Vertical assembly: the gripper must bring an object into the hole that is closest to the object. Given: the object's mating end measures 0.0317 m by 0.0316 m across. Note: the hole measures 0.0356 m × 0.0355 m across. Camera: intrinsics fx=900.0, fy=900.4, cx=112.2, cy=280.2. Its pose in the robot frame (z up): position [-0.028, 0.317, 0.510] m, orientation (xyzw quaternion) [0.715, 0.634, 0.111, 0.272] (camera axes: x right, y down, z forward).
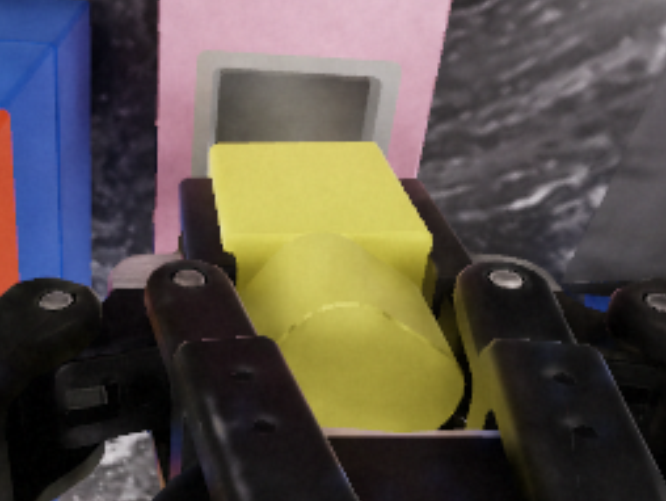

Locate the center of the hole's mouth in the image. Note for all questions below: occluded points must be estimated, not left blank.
(288, 149)

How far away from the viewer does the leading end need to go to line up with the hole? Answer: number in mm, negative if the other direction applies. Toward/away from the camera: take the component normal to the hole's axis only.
-1

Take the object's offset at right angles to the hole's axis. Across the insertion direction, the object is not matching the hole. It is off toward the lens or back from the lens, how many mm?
Back from the lens, 1 mm.

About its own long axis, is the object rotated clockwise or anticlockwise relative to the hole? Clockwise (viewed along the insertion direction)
Anticlockwise

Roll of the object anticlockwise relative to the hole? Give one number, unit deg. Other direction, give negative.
+2

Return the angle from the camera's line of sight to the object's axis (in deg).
28

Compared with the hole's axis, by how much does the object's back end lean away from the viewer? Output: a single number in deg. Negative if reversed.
-2

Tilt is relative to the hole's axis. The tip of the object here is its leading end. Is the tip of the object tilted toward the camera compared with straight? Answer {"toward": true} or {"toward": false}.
{"toward": false}

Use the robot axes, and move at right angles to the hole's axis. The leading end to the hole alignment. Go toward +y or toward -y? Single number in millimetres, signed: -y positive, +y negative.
+1

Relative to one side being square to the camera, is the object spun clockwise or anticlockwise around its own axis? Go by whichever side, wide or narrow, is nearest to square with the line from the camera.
Clockwise

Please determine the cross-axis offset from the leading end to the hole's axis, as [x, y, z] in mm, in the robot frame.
[-1.5, -0.6, 0.0]

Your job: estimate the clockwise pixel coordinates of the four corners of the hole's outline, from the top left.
(213, 66), (383, 77), (358, 226), (204, 212)

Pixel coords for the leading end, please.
(288, 217)

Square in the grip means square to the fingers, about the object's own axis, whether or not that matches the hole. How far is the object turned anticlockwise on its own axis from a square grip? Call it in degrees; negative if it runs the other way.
+1

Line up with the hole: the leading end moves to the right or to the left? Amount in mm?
1 mm left

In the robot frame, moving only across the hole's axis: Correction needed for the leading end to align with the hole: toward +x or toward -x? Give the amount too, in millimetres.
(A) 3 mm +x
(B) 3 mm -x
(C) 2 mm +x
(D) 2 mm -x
D

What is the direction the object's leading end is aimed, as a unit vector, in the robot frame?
[0.01, -0.16, -0.99]

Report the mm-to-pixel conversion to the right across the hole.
4.6

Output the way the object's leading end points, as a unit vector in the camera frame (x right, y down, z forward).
[0.03, -0.50, 0.86]

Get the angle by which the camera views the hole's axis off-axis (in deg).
24

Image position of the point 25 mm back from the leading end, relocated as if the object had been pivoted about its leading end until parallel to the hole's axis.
(284, 286)

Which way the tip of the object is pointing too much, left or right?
It points too much to the left.

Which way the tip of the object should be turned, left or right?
It should be turned to the right.

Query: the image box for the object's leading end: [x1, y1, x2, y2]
[205, 140, 379, 287]

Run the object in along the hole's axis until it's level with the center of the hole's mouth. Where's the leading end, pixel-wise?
(291, 155)
